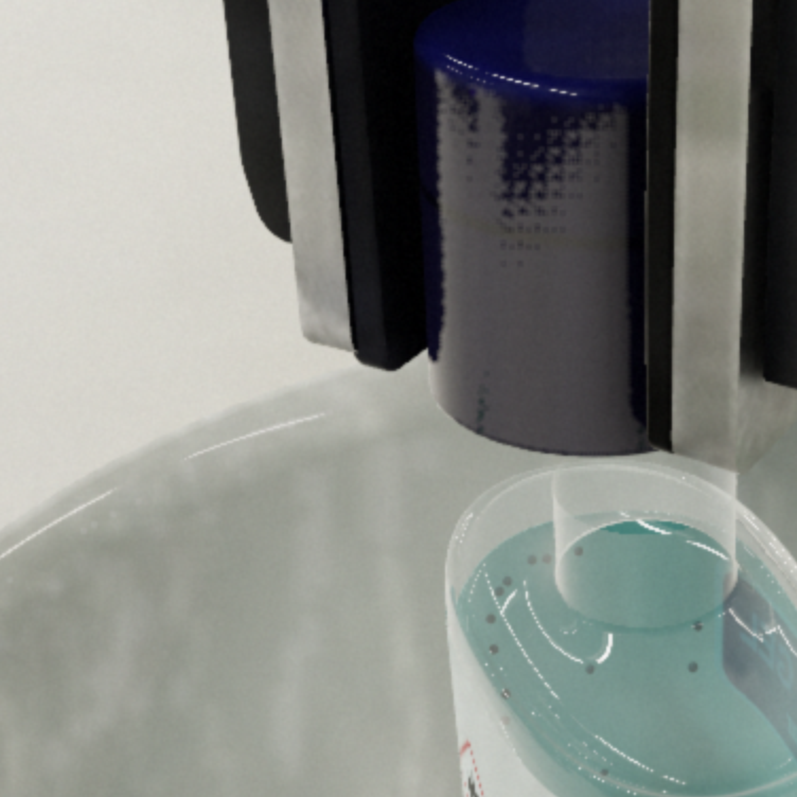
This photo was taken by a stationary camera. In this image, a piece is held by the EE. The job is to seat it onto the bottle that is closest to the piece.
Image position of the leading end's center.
(590, 383)
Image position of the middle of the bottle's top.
(643, 571)
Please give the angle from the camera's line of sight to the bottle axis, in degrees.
53
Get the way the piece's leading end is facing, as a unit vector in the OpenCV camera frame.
[-0.04, 0.85, 0.52]
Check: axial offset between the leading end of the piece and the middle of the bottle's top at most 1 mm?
no
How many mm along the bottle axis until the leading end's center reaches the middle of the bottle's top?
22.5 mm
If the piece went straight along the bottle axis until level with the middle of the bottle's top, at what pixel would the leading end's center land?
(601, 620)
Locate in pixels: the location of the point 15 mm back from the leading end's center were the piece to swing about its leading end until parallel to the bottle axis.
(582, 199)
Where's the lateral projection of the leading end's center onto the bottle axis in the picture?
(637, 339)
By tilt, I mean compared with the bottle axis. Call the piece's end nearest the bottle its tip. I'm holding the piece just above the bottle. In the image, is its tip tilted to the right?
No
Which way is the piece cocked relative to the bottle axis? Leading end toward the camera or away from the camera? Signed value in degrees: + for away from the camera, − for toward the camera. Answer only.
-5
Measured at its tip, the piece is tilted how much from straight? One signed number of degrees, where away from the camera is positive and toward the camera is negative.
-5°
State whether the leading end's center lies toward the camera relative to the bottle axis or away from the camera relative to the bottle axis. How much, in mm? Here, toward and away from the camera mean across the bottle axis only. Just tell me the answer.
6.4 mm toward
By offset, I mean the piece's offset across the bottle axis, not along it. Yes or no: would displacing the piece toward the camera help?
No
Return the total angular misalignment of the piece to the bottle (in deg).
6
